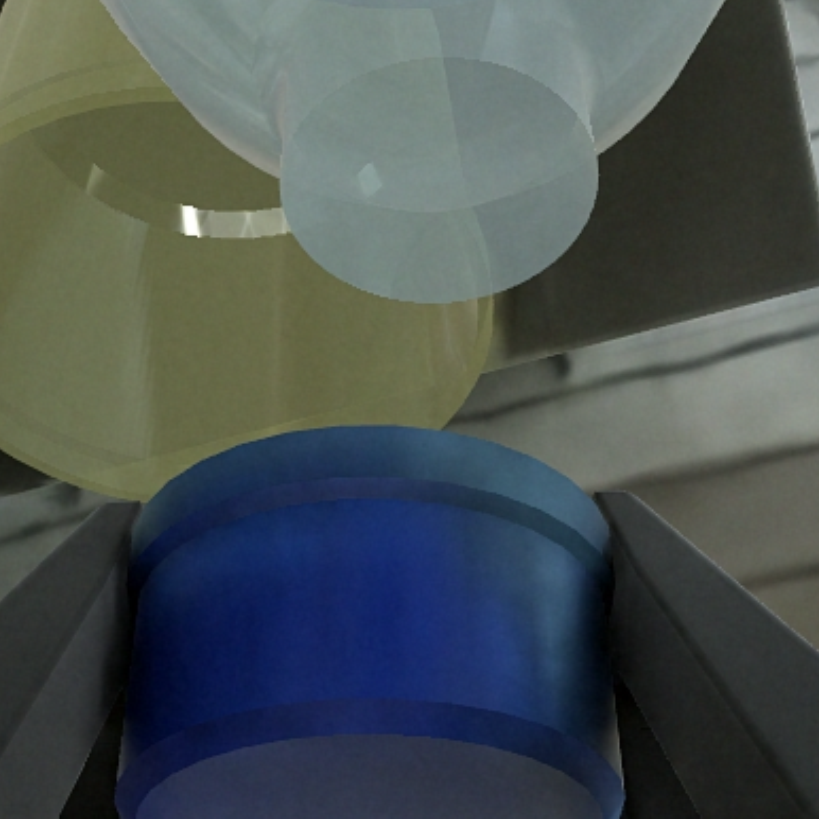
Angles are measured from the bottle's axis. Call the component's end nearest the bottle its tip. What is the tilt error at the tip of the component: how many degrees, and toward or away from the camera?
5.3° toward the camera

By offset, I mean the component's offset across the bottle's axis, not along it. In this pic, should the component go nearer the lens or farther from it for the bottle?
Nearer

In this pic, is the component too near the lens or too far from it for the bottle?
Too far

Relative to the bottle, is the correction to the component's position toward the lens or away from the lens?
Toward the lens

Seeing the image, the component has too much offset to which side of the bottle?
The left

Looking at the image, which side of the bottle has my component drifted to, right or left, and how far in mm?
Left, 6.4 mm

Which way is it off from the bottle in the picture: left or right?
Left
